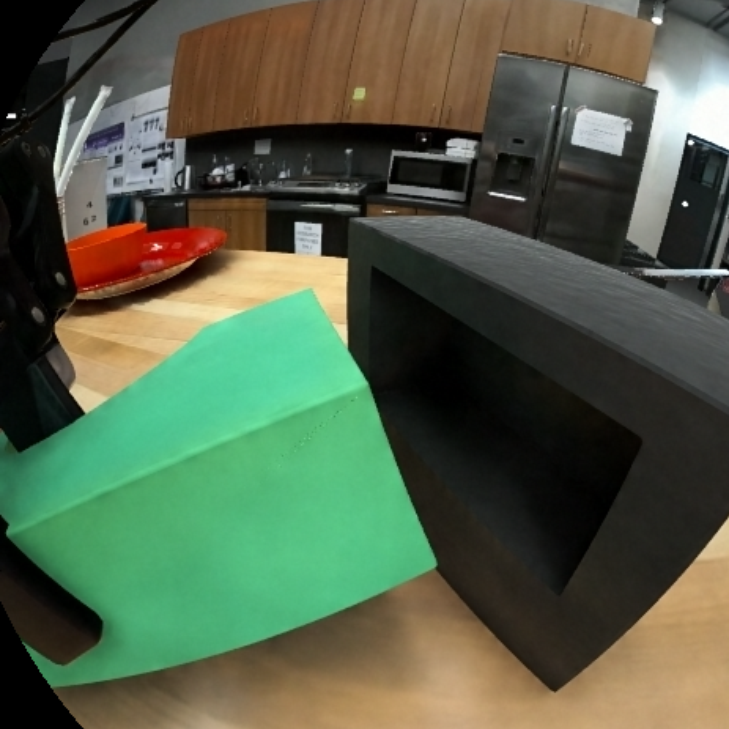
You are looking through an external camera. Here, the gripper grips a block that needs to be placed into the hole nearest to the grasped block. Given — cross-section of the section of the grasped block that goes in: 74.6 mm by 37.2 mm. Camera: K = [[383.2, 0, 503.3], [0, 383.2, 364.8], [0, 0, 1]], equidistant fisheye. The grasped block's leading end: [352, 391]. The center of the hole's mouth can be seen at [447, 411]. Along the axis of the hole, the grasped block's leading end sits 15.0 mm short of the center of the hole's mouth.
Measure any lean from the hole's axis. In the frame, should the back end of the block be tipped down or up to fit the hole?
up
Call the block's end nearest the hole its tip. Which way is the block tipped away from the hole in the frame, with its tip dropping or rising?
rising
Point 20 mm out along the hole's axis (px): [360, 440]
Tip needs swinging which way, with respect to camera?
Away from the camera.
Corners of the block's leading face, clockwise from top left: [312, 286], [368, 381], [439, 566], [347, 395]
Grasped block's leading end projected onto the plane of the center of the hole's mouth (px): [410, 376]
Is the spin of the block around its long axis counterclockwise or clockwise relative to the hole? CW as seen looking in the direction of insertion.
Counterclockwise
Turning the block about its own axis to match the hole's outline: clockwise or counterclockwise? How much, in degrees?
Clockwise, 11°
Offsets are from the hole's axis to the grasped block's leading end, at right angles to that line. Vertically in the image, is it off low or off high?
High
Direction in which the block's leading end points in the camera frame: [0.84, -0.34, 0.43]
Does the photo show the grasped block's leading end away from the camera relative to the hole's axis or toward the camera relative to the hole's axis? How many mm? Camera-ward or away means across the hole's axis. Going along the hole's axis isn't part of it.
Away, 12 mm
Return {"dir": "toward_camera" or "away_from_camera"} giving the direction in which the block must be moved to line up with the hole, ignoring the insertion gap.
{"dir": "toward_camera"}
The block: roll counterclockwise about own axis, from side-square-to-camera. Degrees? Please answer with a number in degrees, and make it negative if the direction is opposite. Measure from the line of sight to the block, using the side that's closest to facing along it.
-26
